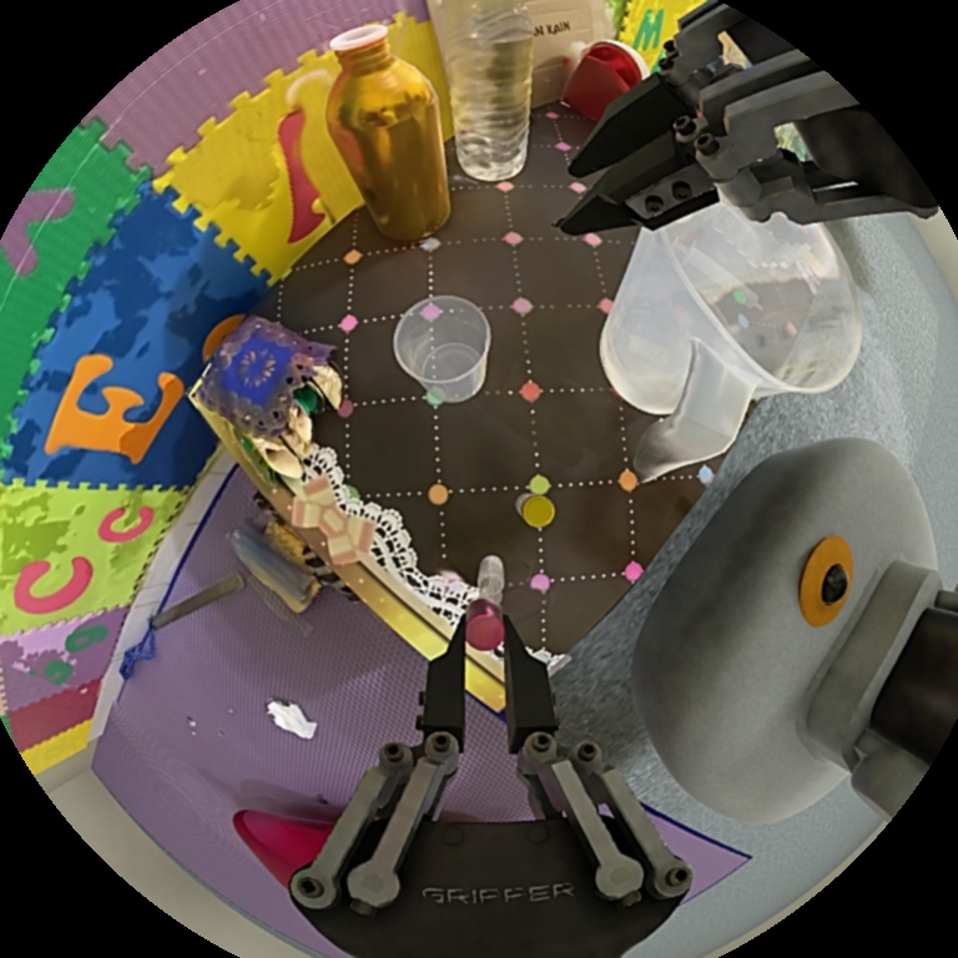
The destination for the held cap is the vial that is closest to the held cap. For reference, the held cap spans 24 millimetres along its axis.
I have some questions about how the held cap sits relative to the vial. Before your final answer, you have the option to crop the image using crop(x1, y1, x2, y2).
crop(400, 540, 530, 670)
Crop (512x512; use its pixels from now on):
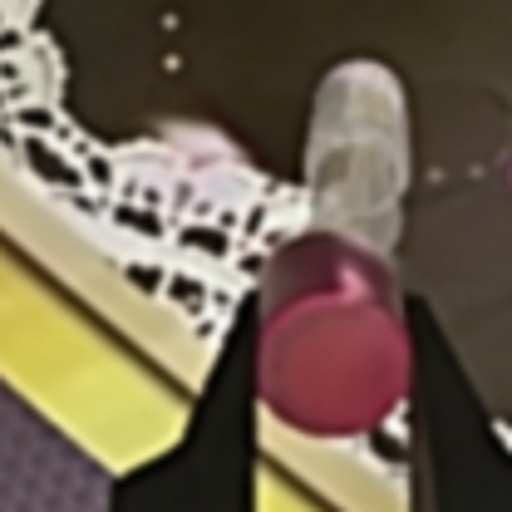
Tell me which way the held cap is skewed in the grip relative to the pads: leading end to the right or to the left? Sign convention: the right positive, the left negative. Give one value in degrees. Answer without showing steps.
0
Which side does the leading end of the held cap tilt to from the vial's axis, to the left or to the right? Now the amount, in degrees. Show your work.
Leading end at (324,296)
20 mm back along its center line: (332,357)
If it were straight, that would be at (318,358)
The difference has a component of 13.8 px to the right
At about 9.63 px/mm, that's 13.8 / 9.63 = 1.4 mm
Its back end leans asin(1.4 / 20) = 4° that way, so its leading end points to the left
So: 4° left
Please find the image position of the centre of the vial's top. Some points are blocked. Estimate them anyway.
(355,221)
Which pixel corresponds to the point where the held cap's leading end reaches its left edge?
(252,292)
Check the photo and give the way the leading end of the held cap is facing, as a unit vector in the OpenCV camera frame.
[-0.03, 0.03, 1.00]
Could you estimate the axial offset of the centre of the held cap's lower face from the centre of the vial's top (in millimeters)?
29.6
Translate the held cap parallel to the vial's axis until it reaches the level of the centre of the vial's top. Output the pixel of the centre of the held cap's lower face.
(330,224)
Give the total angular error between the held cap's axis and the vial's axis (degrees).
4
